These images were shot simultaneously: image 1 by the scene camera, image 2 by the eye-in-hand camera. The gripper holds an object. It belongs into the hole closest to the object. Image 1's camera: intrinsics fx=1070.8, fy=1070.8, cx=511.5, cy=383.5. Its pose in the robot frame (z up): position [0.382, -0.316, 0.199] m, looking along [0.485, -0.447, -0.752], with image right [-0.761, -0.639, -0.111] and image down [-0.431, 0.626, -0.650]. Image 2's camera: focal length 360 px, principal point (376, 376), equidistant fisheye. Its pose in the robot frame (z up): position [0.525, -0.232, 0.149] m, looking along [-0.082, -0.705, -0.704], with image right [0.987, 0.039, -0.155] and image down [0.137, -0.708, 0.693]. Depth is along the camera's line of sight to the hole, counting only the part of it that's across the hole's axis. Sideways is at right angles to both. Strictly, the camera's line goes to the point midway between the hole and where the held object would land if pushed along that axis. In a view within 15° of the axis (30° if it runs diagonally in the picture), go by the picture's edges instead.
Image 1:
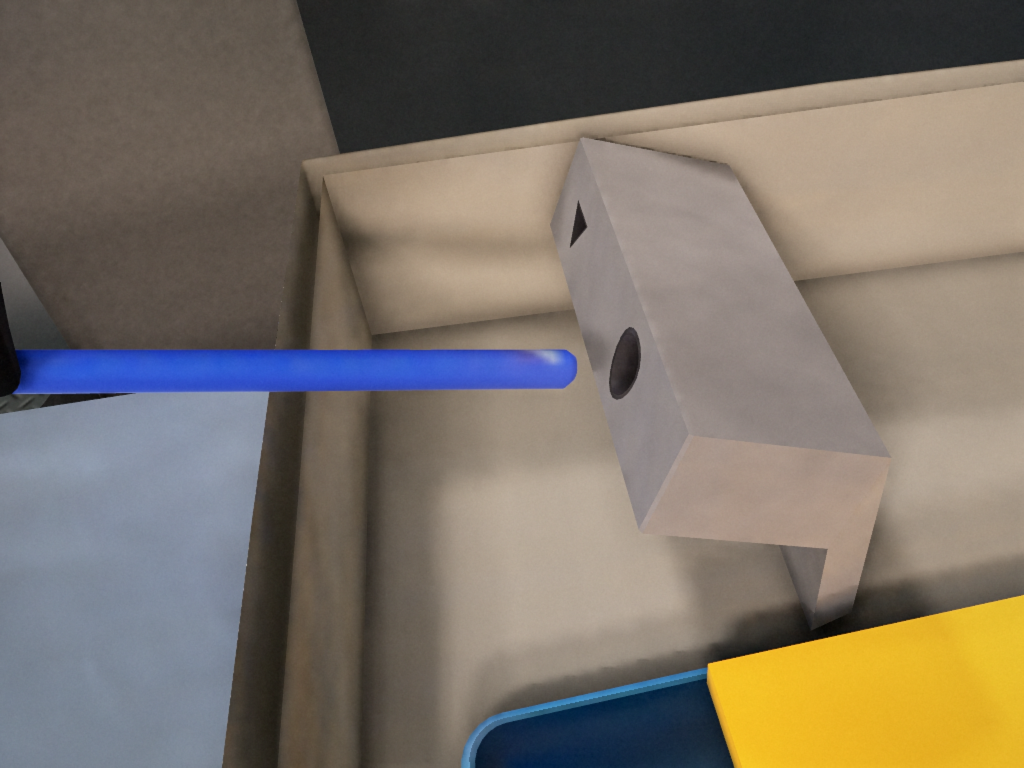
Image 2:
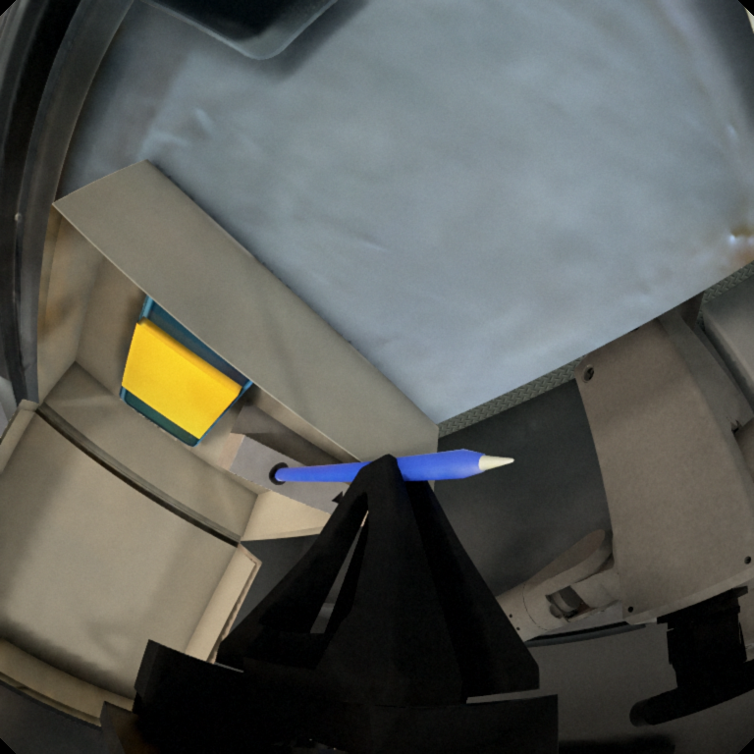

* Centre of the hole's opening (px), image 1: (624, 366)
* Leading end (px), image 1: (575, 369)
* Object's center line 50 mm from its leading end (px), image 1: (275, 371)
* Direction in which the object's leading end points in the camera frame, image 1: [0.97, -0.01, 0.23]
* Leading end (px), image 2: (279, 474)
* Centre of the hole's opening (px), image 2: (279, 473)
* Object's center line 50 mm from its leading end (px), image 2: (322, 473)
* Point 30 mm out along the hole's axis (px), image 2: (300, 480)
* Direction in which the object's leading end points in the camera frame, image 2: [-0.61, 0.24, 0.76]
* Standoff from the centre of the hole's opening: 10.3 mm
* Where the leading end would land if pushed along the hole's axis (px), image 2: (272, 472)
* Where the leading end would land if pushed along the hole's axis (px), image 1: (631, 376)
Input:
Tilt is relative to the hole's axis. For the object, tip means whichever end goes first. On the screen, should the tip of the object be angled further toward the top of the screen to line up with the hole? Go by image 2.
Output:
Yes
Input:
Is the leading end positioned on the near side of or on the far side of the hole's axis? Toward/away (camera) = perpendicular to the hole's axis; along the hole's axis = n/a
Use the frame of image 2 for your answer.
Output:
Near side
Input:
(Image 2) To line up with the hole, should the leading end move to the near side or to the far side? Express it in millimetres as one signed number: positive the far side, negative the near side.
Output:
4.1
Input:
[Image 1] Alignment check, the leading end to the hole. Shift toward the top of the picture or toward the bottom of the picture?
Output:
Up
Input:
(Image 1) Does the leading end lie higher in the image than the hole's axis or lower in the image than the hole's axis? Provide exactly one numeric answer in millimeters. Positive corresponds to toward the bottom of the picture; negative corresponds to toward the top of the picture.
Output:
1.6
